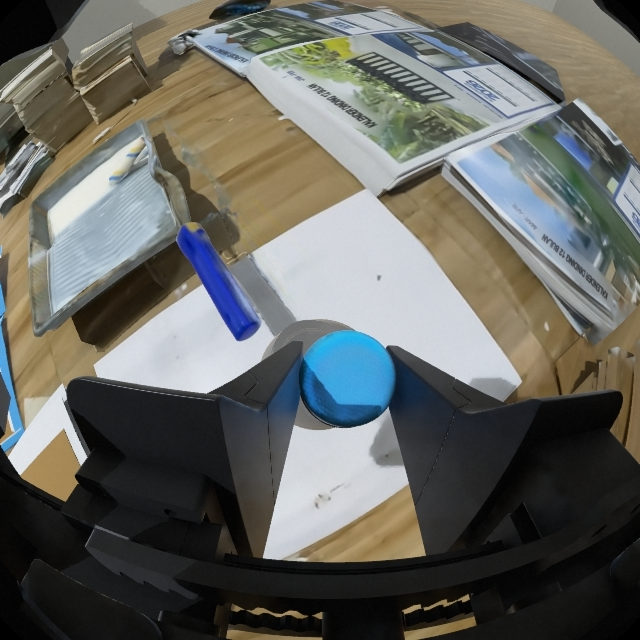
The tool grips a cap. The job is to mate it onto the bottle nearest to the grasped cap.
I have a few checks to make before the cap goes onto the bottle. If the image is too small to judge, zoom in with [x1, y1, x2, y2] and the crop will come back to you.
[230, 290, 450, 510]
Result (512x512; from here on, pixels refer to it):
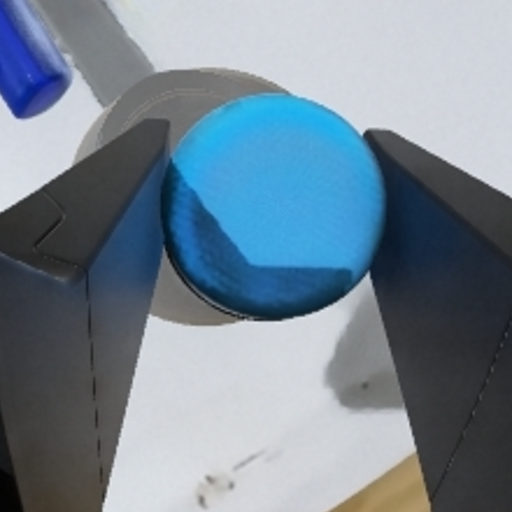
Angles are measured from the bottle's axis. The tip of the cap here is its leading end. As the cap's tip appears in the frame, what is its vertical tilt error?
Tip tilted down
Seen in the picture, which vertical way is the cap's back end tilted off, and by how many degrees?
Up, 3°
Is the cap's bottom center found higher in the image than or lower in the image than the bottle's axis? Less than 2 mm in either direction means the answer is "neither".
Lower
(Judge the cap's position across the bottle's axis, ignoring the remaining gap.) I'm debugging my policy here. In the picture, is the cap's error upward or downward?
Downward
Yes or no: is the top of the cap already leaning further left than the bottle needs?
no
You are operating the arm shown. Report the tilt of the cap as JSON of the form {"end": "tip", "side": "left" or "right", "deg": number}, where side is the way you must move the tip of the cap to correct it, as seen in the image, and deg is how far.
{"end": "tip", "side": "right", "deg": 4}
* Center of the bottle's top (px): [180, 145]
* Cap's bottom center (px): [263, 218]
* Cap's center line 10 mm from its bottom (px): [272, 209]
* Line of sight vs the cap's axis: 11°
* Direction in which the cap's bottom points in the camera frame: [-0.05, 0.34, 0.94]
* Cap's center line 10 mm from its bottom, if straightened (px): [267, 213]
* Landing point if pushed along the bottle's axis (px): [263, 220]
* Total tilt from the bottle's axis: 6°
